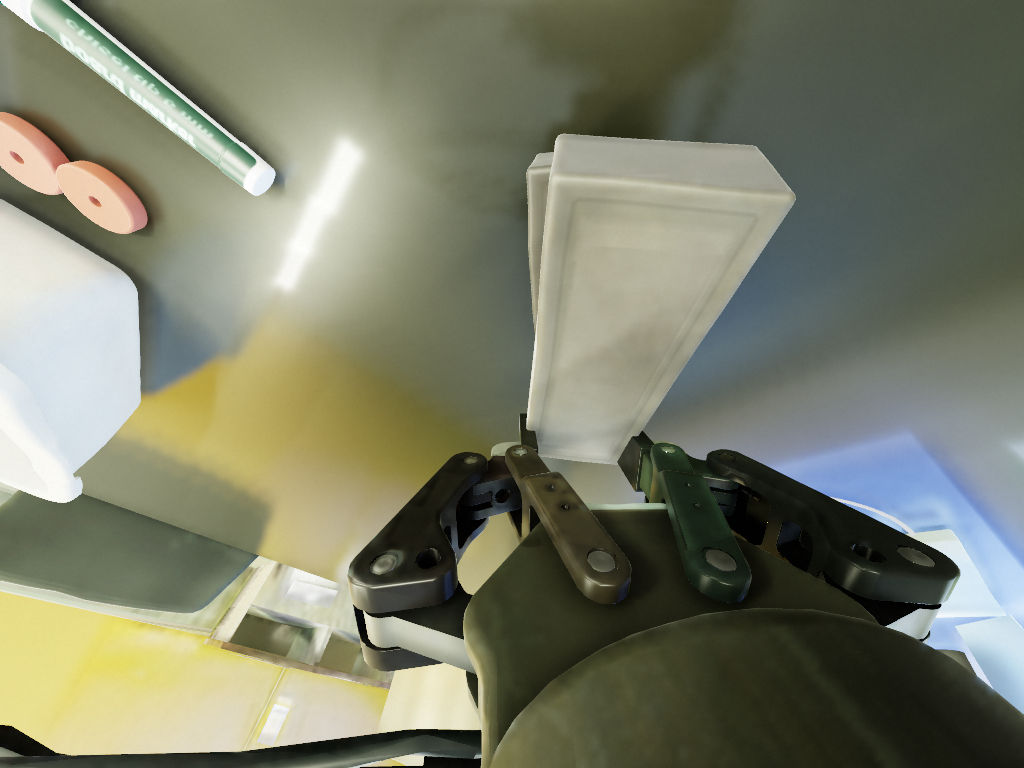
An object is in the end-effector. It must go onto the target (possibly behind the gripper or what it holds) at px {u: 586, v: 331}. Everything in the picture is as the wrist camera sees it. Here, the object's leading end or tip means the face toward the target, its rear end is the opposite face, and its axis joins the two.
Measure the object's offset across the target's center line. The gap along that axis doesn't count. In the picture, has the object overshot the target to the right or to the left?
It has overshot to the right.

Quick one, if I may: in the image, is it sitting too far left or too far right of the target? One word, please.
right

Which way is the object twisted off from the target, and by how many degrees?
Clockwise, 8°

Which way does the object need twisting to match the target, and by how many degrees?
Counterclockwise, 8°

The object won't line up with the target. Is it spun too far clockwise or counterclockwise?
It's spun 8° too far clockwise.

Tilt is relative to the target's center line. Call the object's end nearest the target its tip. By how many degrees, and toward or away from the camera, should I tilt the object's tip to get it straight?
8 degrees, away from the camera.

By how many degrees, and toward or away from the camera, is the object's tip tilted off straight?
8 degrees, toward the camera.

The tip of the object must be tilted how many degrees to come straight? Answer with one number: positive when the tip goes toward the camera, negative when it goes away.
-8°

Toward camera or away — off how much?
11.4 mm toward the camera.

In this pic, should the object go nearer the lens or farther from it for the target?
Farther

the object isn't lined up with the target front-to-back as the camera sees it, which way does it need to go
back, away from the camera
